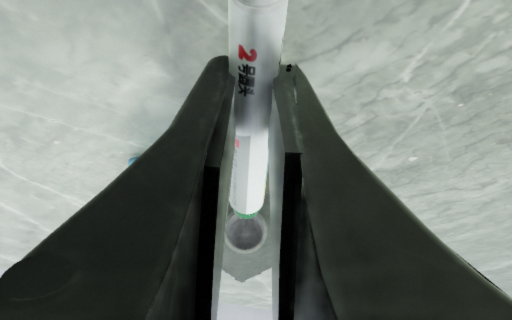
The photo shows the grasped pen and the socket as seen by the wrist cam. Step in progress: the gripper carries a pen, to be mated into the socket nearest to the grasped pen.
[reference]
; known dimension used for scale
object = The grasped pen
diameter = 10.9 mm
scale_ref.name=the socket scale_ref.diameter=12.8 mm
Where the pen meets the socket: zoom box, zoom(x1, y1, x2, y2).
zoom(190, 130, 320, 260)
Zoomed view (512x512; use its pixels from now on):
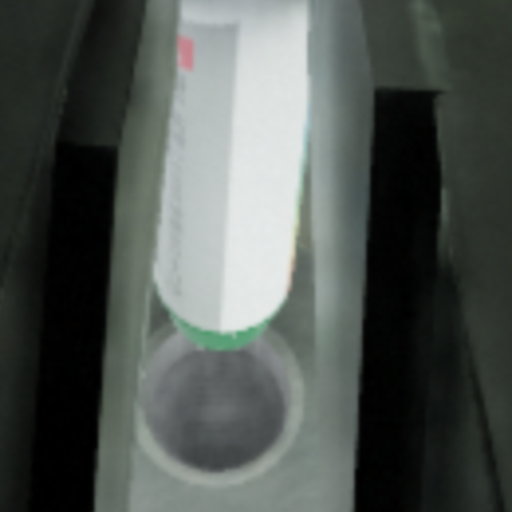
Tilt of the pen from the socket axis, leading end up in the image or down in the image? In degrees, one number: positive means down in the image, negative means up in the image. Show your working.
Leading end at (221, 302)
30 mm back along its center line: (229, 149)
If it were straight, that would be at (217, 253)
The difference has a component of 106.7 px up in the image
At about 14.13 px/mm, that's 106.7 / 14.13 = 7.6 mm
Its rear end leans asin(7.6 / 30) = 15° that way, so its leading end points down in the image
Answer: 15
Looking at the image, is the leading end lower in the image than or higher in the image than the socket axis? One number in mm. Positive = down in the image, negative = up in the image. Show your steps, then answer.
Leading end at (221, 302), socket at (215, 396)
Gap along the axis ≈ 7.2 mm
Pushed straight in, it lands at (221, 311)
Its miss has a component of 85.1 px up in the image
Scale that way ≈ 11.65 px/mm
Offset = 85.1 / 11.65 = 7.3 mm
Answer: -7.3
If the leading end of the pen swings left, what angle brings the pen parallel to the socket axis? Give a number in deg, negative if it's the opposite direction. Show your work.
Leading end at (221, 302)
30 mm back along its center line: (229, 149)
If it were straight, that would be at (217, 253)
The difference has a component of 12.0 px right
At about 14.3 px/mm, that's 12.0 / 14.3 = 0.8 mm
Its rear end leans asin(0.8 / 30) = 2° that way, so its leading end points left
Answer: -2
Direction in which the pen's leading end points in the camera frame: [-0.04, 0.44, 0.90]
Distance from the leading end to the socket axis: 7.3 mm
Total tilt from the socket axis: 15°
